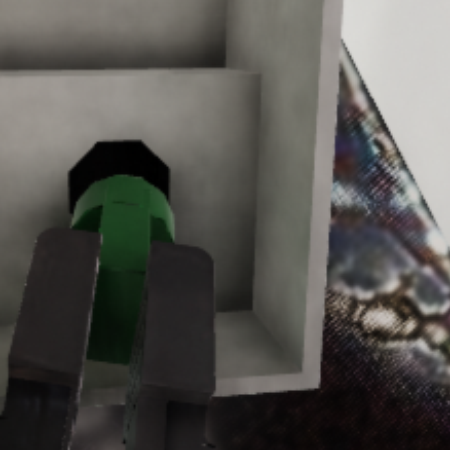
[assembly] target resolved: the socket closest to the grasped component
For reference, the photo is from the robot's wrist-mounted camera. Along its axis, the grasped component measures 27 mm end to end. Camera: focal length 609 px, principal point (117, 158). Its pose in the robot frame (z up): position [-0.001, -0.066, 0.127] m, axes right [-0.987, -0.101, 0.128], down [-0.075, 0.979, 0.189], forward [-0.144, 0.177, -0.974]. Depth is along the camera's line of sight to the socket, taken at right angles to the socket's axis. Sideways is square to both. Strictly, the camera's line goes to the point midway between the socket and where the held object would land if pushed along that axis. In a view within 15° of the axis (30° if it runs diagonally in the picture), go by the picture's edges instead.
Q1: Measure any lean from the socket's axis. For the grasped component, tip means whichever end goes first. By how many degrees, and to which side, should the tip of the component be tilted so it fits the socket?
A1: 16° to the left
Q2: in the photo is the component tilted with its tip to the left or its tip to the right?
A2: right
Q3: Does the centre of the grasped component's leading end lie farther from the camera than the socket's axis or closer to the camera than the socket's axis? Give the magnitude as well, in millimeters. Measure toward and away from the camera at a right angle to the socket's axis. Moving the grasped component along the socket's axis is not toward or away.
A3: 2 mm farther
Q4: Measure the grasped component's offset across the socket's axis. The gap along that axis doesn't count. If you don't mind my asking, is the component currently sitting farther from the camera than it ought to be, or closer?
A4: farther
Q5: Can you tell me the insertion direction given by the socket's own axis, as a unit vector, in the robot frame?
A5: [0.00, 0.00, -1.00]
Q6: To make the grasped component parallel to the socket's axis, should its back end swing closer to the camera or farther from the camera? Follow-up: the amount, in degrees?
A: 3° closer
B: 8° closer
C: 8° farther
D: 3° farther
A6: B
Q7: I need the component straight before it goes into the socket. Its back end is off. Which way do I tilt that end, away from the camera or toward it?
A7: Toward the camera.
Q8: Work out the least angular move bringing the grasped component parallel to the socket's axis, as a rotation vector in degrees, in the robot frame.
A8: [15, -9, 0]
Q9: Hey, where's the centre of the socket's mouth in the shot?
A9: (119, 191)
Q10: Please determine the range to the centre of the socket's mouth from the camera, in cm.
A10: 10.7 cm
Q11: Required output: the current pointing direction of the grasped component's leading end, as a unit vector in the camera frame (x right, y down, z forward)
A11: [0.06, -0.43, 0.90]
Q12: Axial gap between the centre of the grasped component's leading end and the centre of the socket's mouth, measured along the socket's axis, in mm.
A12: 4 mm
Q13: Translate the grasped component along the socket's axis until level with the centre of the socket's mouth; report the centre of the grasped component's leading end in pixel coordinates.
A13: (120, 205)
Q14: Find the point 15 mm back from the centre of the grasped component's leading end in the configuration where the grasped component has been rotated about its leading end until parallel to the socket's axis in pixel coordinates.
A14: (138, 240)
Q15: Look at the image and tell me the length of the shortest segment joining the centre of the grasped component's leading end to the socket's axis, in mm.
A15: 3
